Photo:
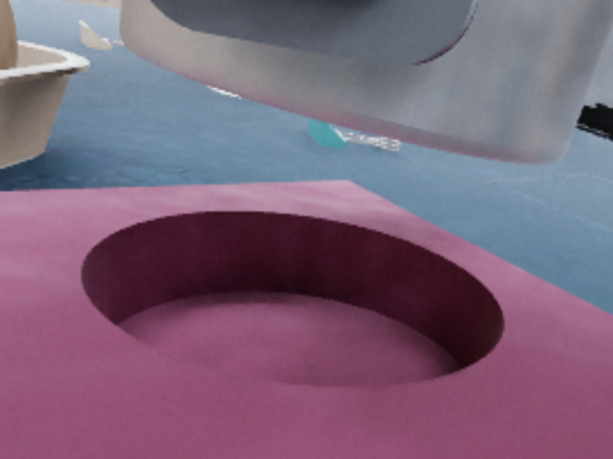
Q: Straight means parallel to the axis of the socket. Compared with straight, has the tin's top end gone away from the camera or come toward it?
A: Away
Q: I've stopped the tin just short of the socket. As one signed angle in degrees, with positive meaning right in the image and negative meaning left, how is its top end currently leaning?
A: 4°
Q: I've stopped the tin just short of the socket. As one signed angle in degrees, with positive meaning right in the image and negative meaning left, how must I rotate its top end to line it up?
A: -4°
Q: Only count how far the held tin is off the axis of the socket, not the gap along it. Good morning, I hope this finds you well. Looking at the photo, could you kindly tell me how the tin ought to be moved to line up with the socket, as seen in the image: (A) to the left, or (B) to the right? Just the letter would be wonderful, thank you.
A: A
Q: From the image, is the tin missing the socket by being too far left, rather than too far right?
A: No
